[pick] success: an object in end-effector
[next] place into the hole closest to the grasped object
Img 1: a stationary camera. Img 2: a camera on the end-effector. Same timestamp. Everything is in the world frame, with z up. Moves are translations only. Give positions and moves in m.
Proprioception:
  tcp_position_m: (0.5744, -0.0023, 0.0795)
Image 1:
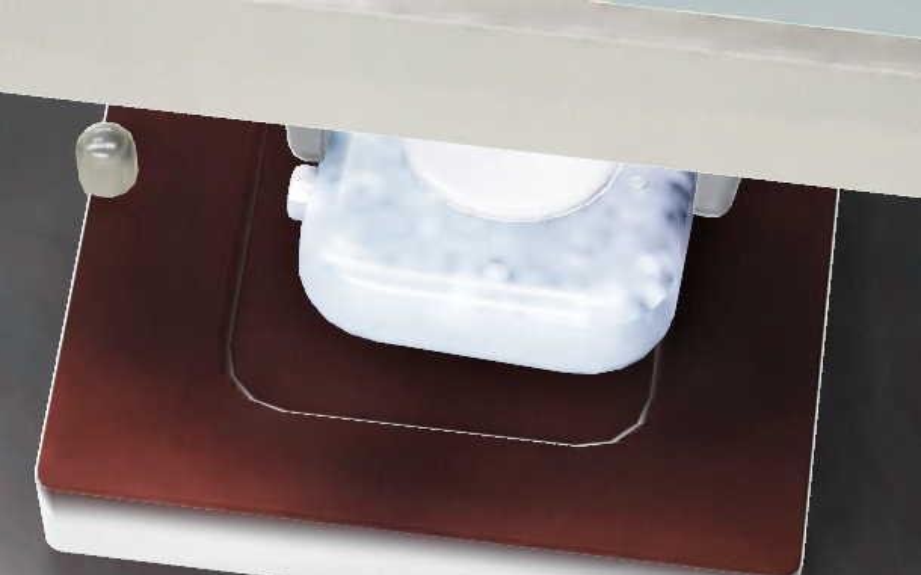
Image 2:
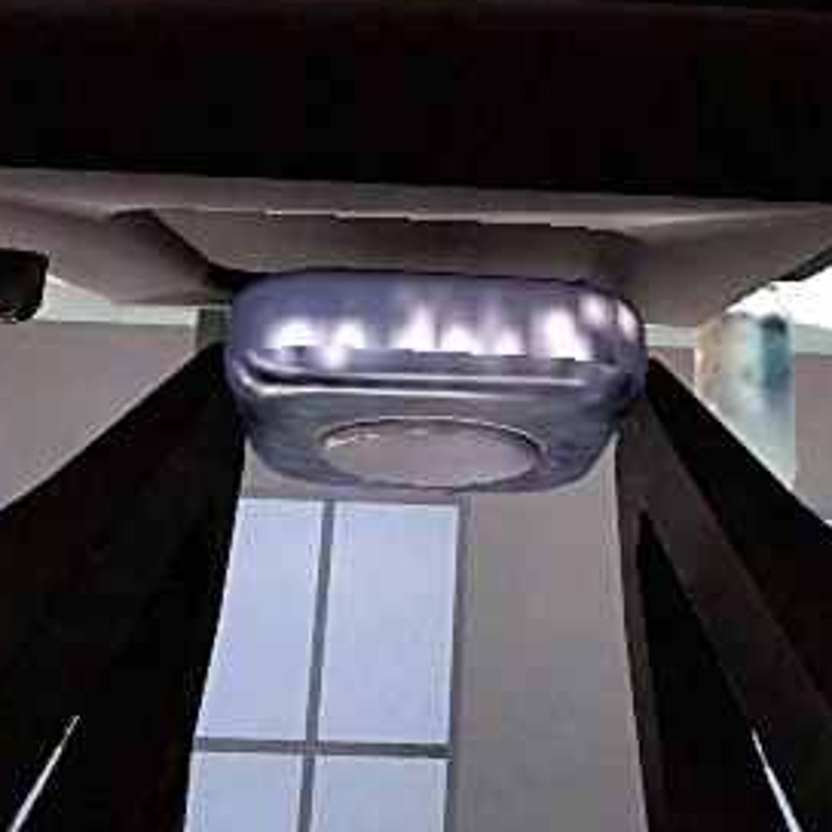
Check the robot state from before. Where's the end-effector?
(0.5744, -0.0023, 0.0795)

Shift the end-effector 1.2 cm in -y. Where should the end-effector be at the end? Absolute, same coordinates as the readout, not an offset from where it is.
(0.5744, -0.0143, 0.0795)

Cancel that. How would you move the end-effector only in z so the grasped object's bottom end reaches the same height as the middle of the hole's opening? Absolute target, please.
(0.5744, -0.0023, 0.0719)
